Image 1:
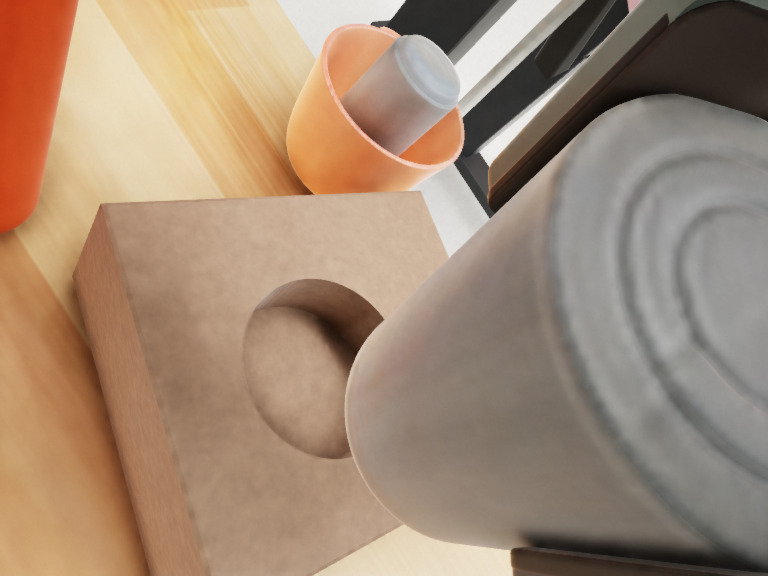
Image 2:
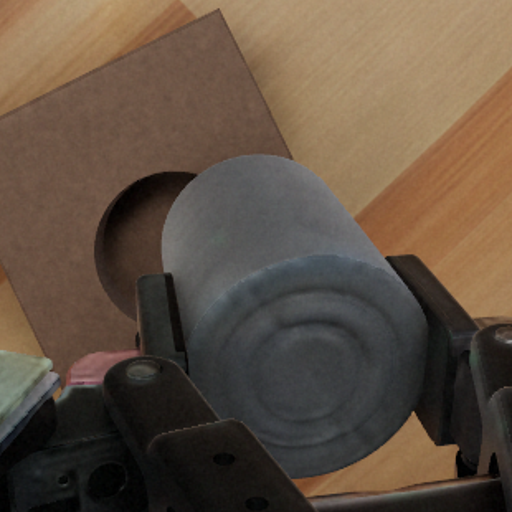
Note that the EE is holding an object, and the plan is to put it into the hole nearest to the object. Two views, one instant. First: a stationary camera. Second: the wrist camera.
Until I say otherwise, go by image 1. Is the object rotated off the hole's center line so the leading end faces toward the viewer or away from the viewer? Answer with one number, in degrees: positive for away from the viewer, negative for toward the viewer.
+17
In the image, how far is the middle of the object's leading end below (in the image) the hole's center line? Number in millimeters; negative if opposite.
+21
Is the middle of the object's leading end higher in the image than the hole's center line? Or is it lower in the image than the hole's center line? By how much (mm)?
Lower, 21 mm
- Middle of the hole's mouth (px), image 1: (330, 363)
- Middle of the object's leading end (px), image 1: (459, 413)
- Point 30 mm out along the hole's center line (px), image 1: (402, 320)
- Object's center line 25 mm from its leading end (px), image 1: (535, 386)
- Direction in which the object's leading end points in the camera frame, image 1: [-0.32, 0.35, 0.88]
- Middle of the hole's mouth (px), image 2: (174, 252)
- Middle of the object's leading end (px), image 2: (254, 243)
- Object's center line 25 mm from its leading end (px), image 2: (272, 287)
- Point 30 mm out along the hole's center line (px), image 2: (168, 265)
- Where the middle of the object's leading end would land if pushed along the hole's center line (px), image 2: (247, 229)
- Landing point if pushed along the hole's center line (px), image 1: (349, 451)
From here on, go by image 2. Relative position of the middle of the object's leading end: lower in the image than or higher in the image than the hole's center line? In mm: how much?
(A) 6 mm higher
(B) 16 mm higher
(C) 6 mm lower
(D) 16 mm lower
A
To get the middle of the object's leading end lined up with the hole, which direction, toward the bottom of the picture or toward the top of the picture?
Down
